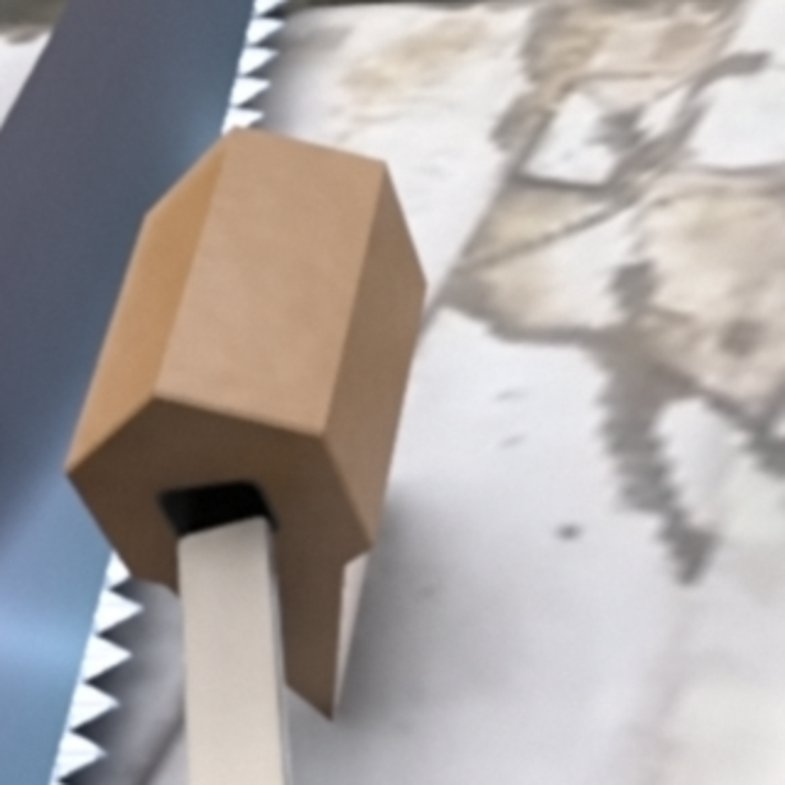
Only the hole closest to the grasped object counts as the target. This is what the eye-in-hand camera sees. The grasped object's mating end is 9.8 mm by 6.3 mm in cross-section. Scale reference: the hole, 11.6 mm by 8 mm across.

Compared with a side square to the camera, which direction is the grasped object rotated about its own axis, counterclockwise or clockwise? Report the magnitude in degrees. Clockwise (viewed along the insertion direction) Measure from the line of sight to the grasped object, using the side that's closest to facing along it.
counterclockwise, 8 degrees

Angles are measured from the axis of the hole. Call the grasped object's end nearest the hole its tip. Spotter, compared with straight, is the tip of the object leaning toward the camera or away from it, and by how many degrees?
Away from the camera, 3°

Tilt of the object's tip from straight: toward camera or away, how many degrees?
Away, 3°

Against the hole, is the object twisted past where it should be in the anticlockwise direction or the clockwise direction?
clockwise

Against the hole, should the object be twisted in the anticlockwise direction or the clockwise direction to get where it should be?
anticlockwise

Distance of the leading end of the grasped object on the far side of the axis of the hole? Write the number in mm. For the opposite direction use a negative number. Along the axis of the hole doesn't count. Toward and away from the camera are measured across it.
-0.3

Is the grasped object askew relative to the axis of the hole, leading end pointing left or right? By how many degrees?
left, 14 degrees

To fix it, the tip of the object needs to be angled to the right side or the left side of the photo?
It needs to be angled to the right side.

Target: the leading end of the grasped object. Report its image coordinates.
[226, 543]

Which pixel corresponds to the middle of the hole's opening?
[217, 512]

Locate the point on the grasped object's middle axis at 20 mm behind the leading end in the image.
[235, 697]

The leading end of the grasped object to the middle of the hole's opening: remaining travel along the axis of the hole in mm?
4.0 mm

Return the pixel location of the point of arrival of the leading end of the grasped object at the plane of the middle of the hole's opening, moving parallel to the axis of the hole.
[233, 514]
